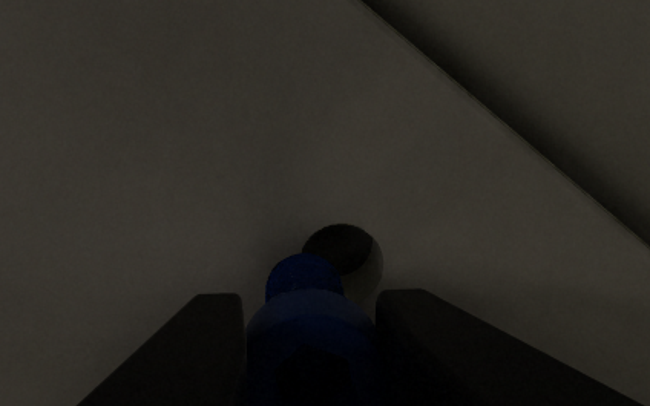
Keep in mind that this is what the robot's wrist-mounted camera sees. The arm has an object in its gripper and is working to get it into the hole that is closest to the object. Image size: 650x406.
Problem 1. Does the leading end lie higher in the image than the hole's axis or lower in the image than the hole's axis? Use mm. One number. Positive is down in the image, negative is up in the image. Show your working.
Leading end at [303, 287], hole at [341, 264]
Gap along the axis ≈ 2.1 mm
Pushed straight in, it lands at [303, 283]
Its miss has a component of 19.4 px down in the image
Scale that way ≈ 8.88 px/mm
Offset = 19.4 / 8.88 = 2.2 mm
=> +2.2
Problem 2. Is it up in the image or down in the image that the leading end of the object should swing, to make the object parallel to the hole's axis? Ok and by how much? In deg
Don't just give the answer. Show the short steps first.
Leading end at [303, 287]
20 mm back along its center line: [310, 353]
If it were straight, that would be at [308, 338]
The difference has a component of 14.7 px down in the image
At about 10.49 px/mm, that's 14.7 / 10.49 = 1.4 mm
Its tail end leans asin(1.4 / 20) = 4° that way, so its leading end points up in the image
=> down, 4°
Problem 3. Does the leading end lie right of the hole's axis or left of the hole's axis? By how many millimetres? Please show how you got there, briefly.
Leading end at [303, 287], hole at [341, 264]
Gap along the axis ≈ 2.1 mm
Pushed straight in, it lands at [303, 283]
Its miss has a component of 37.3 px left
Scale that way ≈ 9.16 px/mm
Offset = 37.3 / 9.16 = 4.1 mm
=> left, 4.1 mm
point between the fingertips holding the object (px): [295, 348]
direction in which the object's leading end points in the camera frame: [0.08, -0.24, 0.97]
